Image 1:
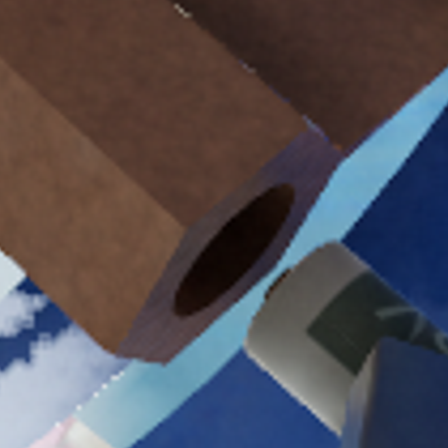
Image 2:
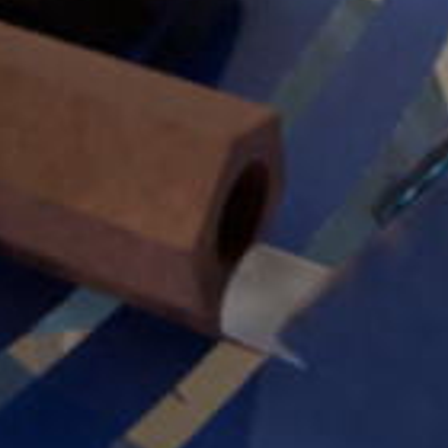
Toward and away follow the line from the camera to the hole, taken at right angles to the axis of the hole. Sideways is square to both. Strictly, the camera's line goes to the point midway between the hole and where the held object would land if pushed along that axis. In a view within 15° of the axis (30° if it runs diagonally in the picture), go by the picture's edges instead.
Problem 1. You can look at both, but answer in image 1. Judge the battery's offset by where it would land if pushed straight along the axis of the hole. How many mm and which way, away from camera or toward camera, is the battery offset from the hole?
7.4 mm away from the camera.

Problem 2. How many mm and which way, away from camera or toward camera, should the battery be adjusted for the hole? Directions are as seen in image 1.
7.4 mm toward the camera.

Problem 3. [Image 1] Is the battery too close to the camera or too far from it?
Too far
